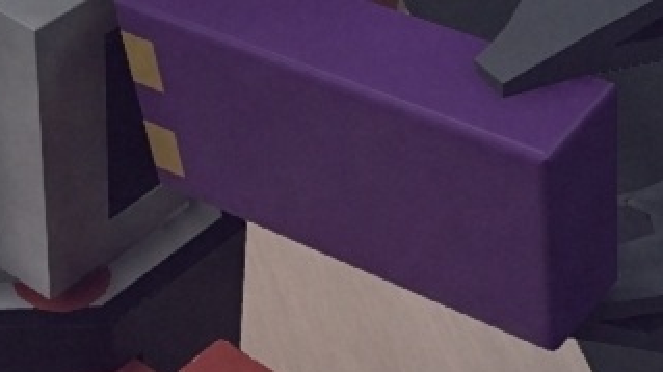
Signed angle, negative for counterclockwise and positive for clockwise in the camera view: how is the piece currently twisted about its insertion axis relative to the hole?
-8°
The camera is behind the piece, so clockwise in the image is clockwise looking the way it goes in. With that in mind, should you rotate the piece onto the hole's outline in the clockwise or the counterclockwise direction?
Rotate it in the clockwise direction.
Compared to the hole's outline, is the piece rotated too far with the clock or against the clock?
against
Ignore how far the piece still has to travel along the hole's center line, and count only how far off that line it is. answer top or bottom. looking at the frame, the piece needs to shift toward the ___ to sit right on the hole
bottom
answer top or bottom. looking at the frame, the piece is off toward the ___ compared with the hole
top
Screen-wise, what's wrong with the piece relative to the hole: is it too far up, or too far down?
It's too far up on the screen.
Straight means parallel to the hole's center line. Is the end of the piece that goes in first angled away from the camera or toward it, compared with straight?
away
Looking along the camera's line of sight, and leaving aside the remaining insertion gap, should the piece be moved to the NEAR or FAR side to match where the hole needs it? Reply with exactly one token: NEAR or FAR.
FAR
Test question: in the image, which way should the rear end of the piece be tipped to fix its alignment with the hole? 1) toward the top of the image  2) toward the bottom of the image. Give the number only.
2
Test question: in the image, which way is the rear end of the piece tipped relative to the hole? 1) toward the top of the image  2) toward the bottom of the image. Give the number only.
1
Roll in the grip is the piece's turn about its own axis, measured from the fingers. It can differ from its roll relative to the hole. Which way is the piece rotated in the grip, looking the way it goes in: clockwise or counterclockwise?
counterclockwise
